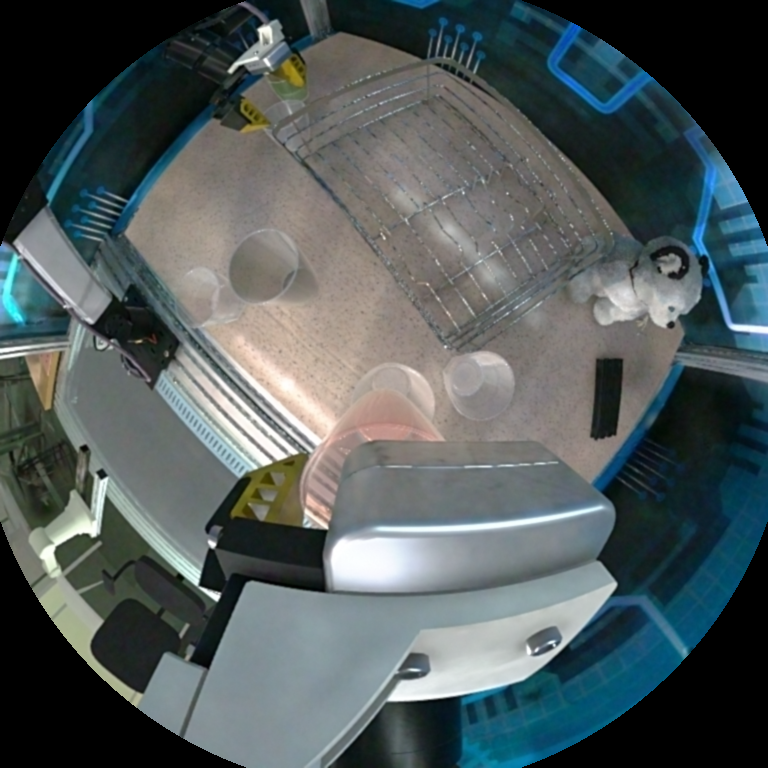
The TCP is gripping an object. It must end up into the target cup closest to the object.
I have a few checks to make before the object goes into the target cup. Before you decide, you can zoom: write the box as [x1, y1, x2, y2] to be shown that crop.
[320, 280, 510, 470]
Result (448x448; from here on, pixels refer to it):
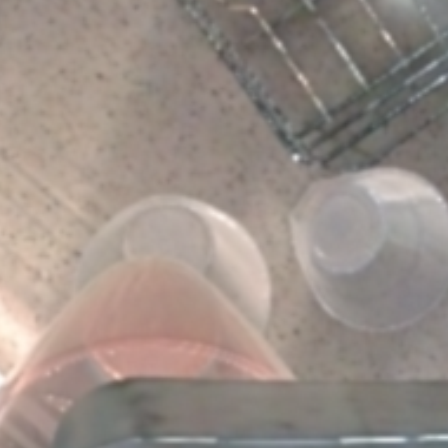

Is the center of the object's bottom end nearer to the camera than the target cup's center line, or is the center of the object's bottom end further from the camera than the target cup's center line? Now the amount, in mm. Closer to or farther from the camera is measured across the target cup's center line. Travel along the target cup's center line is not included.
8 mm further

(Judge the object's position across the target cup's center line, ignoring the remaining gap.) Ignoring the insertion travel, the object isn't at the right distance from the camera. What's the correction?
Bring it closer to the camera.

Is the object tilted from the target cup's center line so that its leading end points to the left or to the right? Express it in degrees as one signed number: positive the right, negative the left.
-0.7

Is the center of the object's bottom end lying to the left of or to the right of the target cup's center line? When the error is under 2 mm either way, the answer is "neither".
left

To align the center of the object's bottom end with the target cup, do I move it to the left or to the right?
right

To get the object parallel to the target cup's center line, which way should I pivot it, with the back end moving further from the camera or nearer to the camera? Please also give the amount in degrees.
0.9 deg nearer

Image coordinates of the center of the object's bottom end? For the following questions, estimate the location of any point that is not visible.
x=150, y=325

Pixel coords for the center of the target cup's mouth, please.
x=172, y=299

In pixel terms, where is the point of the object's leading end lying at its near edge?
x=149, y=254

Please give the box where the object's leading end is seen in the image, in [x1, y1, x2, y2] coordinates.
[77, 254, 222, 392]

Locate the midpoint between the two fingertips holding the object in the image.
x=152, y=432

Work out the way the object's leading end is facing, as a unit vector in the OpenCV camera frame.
[0.00, -0.18, 0.98]

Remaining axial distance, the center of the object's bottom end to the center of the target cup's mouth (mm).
Unclear when looking along the axis: probably 0 to 16 mm. A side view would settle it.

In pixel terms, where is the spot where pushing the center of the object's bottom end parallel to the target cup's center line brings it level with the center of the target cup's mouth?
x=150, y=319

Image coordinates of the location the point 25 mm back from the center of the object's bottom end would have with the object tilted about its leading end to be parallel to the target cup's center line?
x=149, y=345
